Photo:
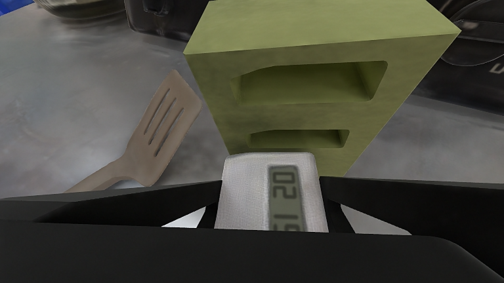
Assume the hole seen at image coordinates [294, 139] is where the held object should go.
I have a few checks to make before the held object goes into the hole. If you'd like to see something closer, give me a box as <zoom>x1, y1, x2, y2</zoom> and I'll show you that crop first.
<zoom>190, 73, 400, 283</zoom>
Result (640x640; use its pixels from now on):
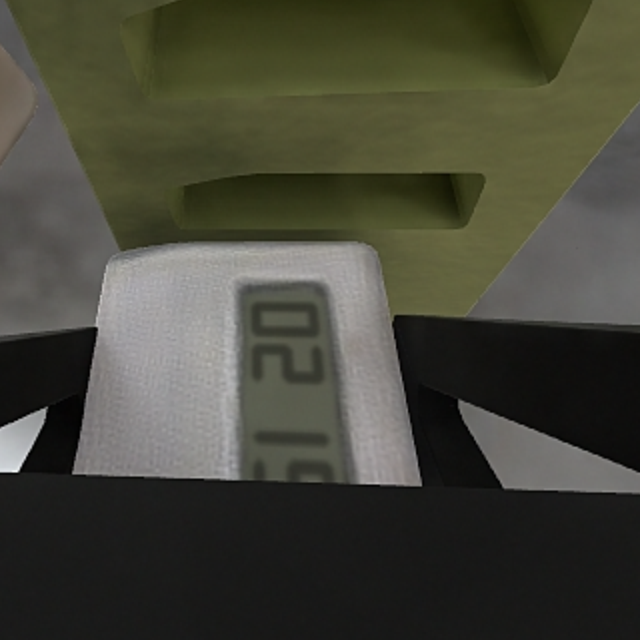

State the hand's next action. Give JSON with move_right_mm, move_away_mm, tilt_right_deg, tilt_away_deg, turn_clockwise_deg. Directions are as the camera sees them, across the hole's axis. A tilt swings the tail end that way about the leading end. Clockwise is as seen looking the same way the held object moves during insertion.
{"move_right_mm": 14.7, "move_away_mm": -14.9, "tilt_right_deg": -1, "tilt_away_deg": 4, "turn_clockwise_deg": 0}

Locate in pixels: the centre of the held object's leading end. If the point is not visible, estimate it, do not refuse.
[240, 260]

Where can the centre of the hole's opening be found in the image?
[317, 203]

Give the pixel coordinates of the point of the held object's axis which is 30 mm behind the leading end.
[240, 410]

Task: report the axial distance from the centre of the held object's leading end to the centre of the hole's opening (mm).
3.5 mm

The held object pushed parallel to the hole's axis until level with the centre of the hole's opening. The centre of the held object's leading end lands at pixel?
[240, 245]

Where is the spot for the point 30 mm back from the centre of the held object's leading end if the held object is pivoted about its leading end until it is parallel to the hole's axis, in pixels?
[237, 414]
